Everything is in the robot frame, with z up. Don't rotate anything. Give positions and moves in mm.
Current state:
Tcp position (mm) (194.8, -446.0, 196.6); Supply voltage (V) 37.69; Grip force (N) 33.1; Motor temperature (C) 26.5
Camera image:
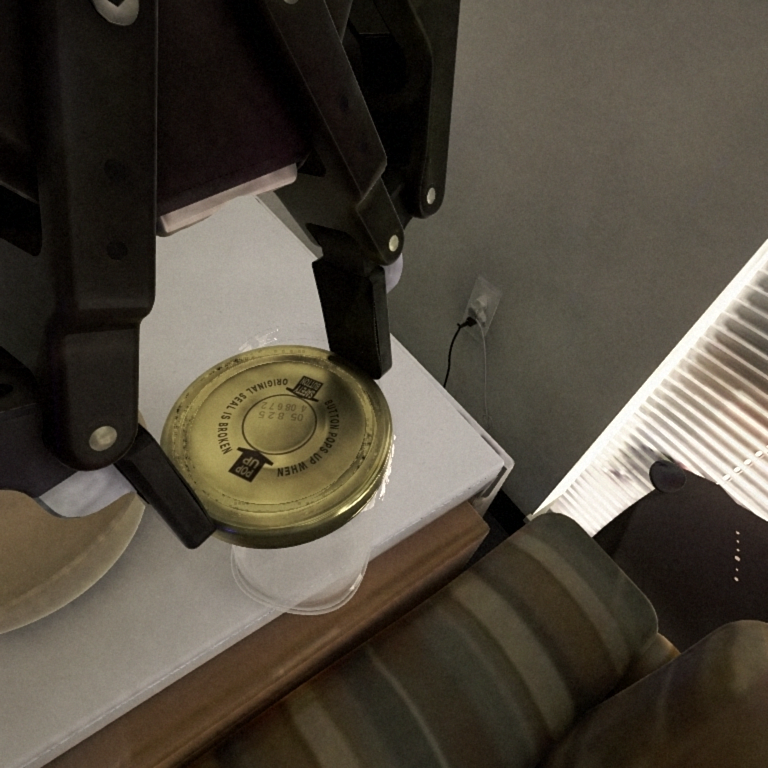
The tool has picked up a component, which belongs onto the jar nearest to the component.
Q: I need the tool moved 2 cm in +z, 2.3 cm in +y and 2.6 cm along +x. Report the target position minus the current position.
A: (26.0, 23.0, 20.0)

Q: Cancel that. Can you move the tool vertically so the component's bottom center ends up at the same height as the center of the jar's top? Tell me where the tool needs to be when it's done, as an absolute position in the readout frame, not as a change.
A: (194.8, -446.0, 192.1)
